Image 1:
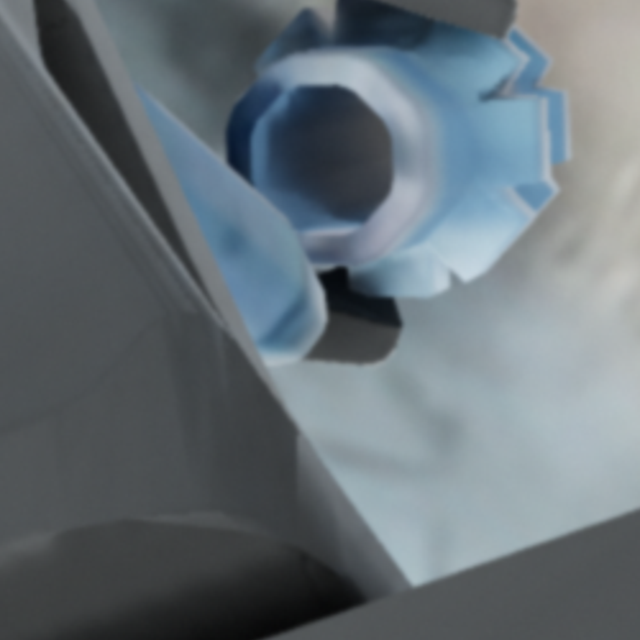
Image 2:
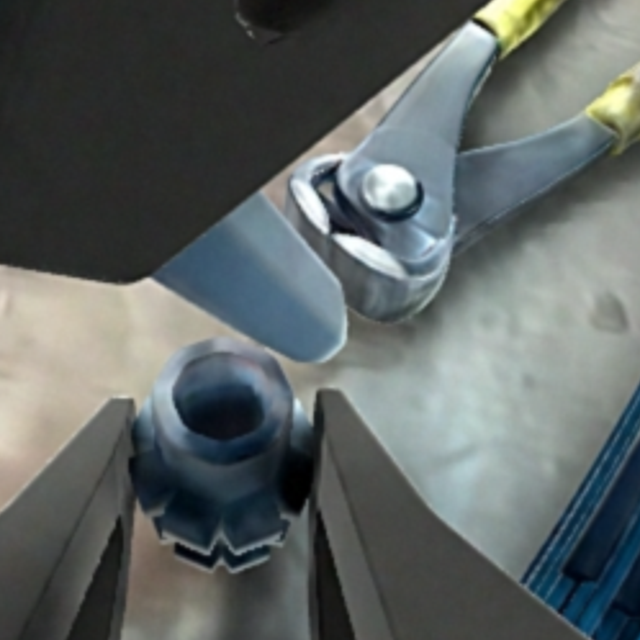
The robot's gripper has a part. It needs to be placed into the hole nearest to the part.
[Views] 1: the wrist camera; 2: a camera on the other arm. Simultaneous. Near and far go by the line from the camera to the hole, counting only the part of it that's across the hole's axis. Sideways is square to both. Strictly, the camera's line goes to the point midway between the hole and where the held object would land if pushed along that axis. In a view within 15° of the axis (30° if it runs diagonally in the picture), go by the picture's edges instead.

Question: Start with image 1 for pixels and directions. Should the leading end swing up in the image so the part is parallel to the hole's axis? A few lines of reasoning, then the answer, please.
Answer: Leading end at (279, 315)
10 mm back along its center line: (218, 265)
If it were straight, that would be at (229, 336)
The difference has a component of 71.2 px up in the image
At about 16.28 px/mm, that's 71.2 / 16.28 = 4.4 mm
Its rear end leans asin(4.4 / 10) = 26° that way, so its leading end points down in the image
=> yes

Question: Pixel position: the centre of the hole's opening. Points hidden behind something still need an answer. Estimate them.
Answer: (321, 159)

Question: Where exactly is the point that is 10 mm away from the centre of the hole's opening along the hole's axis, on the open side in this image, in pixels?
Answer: (275, 171)

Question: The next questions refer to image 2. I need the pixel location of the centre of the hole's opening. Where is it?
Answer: (222, 395)

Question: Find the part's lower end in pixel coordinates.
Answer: (314, 330)

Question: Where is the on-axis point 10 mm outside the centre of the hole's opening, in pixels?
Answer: (223, 350)

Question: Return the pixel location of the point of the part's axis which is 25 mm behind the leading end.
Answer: (225, 254)

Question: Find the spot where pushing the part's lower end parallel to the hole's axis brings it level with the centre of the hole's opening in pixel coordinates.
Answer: (307, 369)

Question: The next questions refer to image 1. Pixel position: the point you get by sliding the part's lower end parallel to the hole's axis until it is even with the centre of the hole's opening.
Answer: (319, 299)
